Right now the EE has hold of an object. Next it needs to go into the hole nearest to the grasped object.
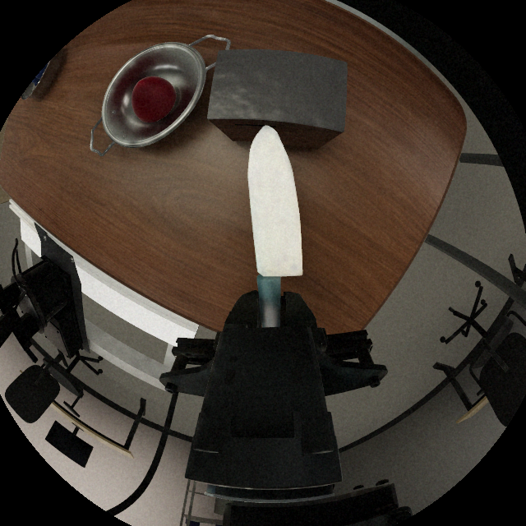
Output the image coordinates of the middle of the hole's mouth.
[255, 125]
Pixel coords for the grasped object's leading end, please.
[266, 125]
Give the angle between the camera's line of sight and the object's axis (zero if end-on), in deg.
74
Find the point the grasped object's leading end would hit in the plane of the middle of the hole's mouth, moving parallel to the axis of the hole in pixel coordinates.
[266, 121]
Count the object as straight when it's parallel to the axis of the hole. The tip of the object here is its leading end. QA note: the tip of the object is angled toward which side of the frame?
Left
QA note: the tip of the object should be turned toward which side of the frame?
Right
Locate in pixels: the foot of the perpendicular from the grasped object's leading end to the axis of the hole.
[254, 128]
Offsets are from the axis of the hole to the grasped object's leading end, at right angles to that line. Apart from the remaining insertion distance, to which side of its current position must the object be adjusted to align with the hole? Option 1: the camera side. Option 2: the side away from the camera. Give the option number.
2
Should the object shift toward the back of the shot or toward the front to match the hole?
Toward the back
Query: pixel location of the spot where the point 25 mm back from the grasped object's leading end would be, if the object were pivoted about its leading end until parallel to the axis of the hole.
[261, 171]
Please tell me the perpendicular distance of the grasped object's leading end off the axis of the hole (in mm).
12
